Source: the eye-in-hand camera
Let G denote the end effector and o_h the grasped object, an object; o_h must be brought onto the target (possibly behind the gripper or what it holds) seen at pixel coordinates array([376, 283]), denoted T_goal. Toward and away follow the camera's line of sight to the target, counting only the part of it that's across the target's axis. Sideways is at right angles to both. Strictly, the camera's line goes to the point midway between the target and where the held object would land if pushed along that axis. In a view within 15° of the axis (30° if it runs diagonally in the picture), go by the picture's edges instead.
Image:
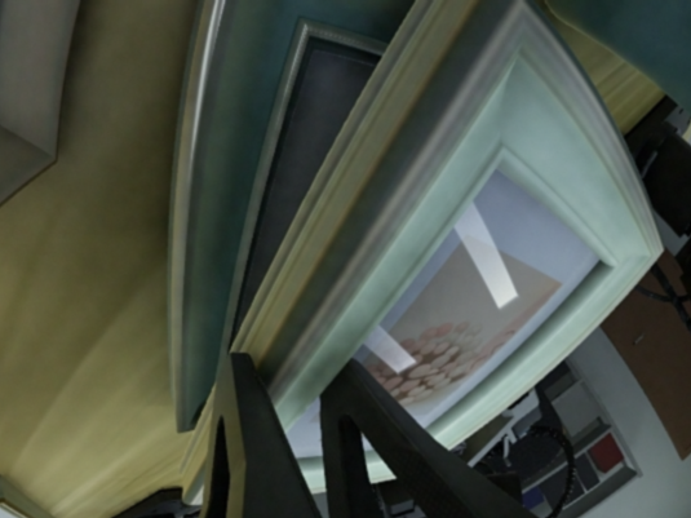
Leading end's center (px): (420, 355)
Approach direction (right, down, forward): [-0.40, -0.76, 0.52]
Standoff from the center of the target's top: 26.2 mm
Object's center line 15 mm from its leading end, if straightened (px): (441, 388)
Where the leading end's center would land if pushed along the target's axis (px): (385, 302)
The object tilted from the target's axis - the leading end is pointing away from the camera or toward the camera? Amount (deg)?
Away, 11°
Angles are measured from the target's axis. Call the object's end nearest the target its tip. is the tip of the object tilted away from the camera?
yes
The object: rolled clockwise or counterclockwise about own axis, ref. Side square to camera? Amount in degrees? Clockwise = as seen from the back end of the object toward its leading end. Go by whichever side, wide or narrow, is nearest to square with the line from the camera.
Counterclockwise, 35°
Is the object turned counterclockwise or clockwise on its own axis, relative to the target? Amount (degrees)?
Clockwise, 11°
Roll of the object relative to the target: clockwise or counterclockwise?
Clockwise
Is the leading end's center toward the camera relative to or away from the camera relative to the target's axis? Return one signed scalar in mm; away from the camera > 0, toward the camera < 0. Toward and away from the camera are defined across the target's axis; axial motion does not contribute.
17.5
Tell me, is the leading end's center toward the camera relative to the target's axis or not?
No
